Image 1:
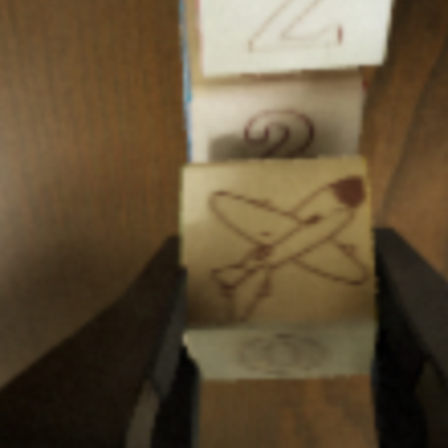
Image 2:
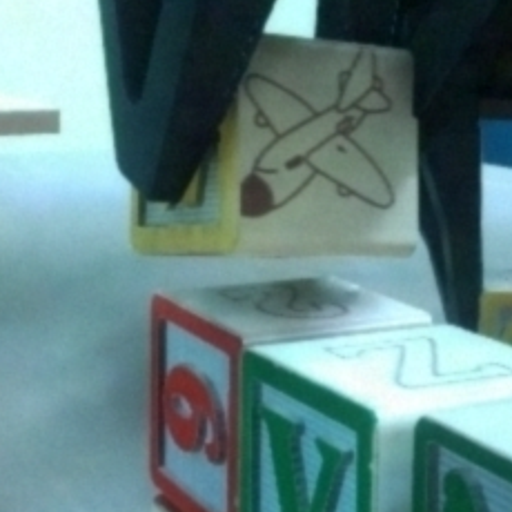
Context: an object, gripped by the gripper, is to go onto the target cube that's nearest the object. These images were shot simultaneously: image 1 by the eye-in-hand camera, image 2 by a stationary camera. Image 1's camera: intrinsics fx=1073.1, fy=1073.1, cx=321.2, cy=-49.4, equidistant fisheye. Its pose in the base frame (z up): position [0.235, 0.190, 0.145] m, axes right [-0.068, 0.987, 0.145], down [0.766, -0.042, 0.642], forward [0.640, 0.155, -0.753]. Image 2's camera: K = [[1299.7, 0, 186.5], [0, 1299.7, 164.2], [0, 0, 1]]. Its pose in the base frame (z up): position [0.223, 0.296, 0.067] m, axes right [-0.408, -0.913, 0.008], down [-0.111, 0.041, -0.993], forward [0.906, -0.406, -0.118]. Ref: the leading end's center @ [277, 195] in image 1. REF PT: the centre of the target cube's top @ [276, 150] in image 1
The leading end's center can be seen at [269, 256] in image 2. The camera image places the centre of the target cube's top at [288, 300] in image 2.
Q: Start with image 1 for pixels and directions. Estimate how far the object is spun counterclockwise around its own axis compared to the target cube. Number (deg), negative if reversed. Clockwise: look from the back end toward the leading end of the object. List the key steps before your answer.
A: Across its leading end, its midline runs from [192, 197] to [363, 191]
Matched to the target cube, that would run from [191, 194] to [363, 195]
So it's rolled about 5° counterclockwise
=> 5
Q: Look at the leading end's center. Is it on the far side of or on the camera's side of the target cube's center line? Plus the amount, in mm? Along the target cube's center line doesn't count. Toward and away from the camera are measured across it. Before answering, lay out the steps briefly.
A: Image 1: leading end at [277, 195], target cube at [276, 150]
Image 2: leading end at [269, 256], target cube at [288, 300]
Let g be the gap along the axis, d the offset away from image 1's camera, and s the offset to the right in image 1
s ≈ -0.9 mm
In image 1 it looks 7.9 mm out along the axis: 0.78 g + 0.63 d = 7.9
In image 2 it looks 6.3 mm out along the axis: 0.98 g + 0.18 d - 0.13 s = 6.3
Solving: g = 5.2 mm, d = 6.1 mm
=> far side, 6.1 mm
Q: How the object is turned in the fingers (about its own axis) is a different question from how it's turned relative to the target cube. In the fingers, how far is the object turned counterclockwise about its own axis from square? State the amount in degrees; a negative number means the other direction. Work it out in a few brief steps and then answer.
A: Across its leading end, its midline runs from [192, 197] to [363, 191]
Square in the fingers, that would run from [192, 197] to [363, 192]
So it's rolled about 1° counterclockwise
=> 1
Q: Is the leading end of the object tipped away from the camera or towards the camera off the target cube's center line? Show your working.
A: If it were straight, the object would be seen about 54° from end-on
It's seen about 63° from end-on
Its back end leans 63 - 54 = 9° away from the camera, so its leading end points towards the camera
=> towards
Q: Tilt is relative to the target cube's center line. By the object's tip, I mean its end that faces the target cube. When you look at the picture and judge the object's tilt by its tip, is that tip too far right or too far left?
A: The tip is too far right.
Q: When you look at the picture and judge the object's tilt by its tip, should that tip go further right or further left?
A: The tip should go further left.
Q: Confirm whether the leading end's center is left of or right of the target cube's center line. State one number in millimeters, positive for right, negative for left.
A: -0.9
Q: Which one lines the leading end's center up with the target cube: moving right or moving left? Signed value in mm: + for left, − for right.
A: -0.9
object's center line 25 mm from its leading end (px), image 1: [281, 327]
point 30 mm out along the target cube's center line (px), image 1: [298, 295]
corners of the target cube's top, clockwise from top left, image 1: [188, 100], [368, 89], [353, 194], [192, 205]
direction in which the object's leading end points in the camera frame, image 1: [-0.04, -0.77, 0.64]
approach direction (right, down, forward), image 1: [-0.15, -0.64, 0.75]
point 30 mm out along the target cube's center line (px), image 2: [291, 87]
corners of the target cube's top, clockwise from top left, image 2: [149, 288], [328, 273], [437, 313], [237, 333]
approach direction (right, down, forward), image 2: [-0.01, 0.99, 0.12]
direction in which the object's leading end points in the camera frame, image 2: [-0.02, 1.00, -0.08]
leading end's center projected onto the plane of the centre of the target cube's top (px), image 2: [268, 291]
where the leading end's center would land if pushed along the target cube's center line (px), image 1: [274, 172]
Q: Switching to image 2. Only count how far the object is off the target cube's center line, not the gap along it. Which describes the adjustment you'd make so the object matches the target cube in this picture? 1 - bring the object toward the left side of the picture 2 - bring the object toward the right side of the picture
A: 2
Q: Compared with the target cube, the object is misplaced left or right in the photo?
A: Left
